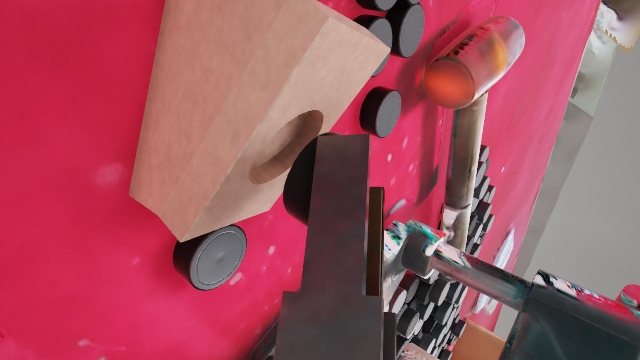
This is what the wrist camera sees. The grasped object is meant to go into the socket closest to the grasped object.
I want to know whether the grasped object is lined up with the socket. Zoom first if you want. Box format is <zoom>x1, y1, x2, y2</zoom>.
<zoom>210, 60, 390, 240</zoom>
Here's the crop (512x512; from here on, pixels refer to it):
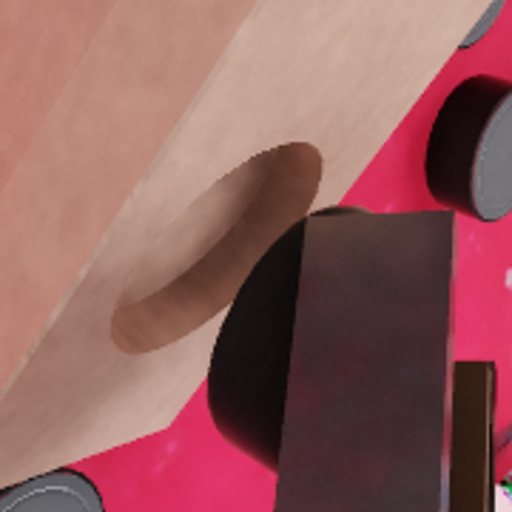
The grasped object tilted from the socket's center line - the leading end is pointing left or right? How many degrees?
left, 13.8°
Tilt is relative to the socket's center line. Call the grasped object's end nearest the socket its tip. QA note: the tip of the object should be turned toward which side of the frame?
Right
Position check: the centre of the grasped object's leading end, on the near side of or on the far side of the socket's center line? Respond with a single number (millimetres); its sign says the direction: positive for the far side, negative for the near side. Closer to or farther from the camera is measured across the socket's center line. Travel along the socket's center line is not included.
-0.2
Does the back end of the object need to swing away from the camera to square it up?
Yes
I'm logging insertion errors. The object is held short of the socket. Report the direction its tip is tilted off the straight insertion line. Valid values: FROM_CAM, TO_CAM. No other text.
FROM_CAM
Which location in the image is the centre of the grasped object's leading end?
(291, 323)
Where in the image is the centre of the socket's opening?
(220, 252)
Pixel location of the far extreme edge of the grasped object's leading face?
(333, 357)
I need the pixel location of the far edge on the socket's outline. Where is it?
(251, 283)
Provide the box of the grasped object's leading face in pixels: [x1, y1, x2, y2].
[202, 200, 370, 440]
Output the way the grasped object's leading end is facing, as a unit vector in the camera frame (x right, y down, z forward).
[-0.79, -0.45, 0.42]
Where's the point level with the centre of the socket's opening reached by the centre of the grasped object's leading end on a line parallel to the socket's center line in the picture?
(220, 251)
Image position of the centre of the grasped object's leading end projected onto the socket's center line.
(292, 324)
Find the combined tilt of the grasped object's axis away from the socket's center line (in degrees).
17.9°
